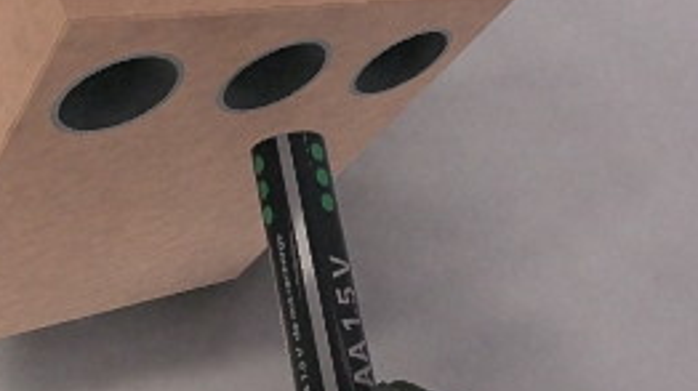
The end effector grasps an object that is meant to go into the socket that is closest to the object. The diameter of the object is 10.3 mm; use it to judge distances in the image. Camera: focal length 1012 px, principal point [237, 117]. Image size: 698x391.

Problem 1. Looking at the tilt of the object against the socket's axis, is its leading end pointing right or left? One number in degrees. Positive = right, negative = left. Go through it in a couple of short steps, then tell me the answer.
Leading end at [286, 141]
30 mm back along its center line: [330, 362]
If it were straight, that would be at [389, 340]
The difference has a component of 63.3 px left
At about 7.92 px/mm, that's 63.3 / 7.92 = 8.0 mm
Its rear end leans asin(8.0 / 30) = 15° that way, so its leading end points right
Final answer: +15
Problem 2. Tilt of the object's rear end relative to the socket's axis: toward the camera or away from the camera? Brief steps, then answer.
If it were straight, the object would be seen about 69° from end-on
It's seen about 73° from end-on
Its rear end leans 73 - 69 = 4° away from the camera, so its leading end points toward the camera
Final answer: Away
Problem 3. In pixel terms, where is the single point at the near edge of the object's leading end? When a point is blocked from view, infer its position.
[280, 131]
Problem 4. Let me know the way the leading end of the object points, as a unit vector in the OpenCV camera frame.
[-0.17, -0.93, 0.32]
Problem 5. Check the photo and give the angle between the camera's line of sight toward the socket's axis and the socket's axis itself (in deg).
66 degrees
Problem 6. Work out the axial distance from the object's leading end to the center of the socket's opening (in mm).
10.0 mm
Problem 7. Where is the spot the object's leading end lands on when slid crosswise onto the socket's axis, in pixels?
[305, 136]
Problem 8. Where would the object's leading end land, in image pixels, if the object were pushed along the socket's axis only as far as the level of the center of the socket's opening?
[256, 82]
